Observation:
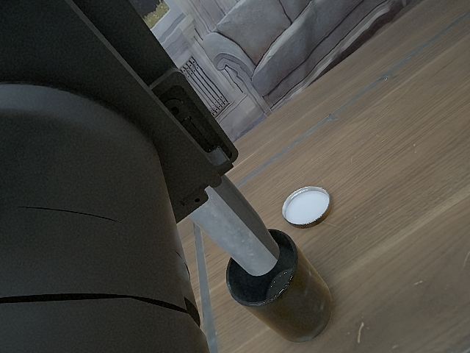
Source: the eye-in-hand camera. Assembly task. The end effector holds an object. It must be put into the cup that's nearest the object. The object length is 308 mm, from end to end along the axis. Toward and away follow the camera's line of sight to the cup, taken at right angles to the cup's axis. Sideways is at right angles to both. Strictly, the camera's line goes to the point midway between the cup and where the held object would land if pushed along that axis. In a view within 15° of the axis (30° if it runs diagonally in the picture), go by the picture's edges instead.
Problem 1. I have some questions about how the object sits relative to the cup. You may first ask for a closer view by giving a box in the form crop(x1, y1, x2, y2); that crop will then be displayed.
crop(180, 190, 340, 350)
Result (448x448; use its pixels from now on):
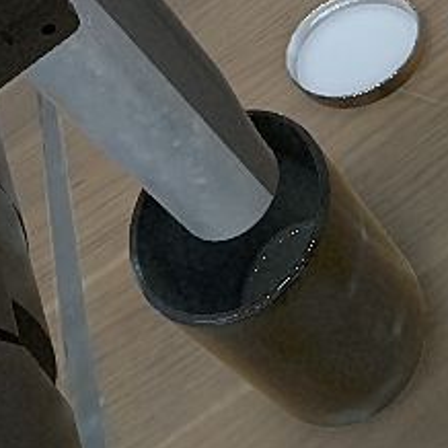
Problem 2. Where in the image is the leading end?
(228, 186)
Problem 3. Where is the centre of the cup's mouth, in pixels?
(220, 203)
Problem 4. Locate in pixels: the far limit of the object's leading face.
(200, 158)
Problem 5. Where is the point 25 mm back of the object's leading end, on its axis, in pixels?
(196, 152)
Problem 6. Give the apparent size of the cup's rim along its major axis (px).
218
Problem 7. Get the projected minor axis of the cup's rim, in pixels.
165
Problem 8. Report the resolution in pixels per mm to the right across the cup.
2.5
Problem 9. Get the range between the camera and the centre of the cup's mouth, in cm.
27.4 cm
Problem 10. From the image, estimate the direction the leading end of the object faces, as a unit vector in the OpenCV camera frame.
[0.55, 0.69, 0.47]
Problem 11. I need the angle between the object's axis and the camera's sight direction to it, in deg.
43
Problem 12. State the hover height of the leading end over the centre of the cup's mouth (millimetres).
2.8
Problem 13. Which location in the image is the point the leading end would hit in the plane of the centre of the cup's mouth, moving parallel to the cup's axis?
(231, 190)
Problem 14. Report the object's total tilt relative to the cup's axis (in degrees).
0
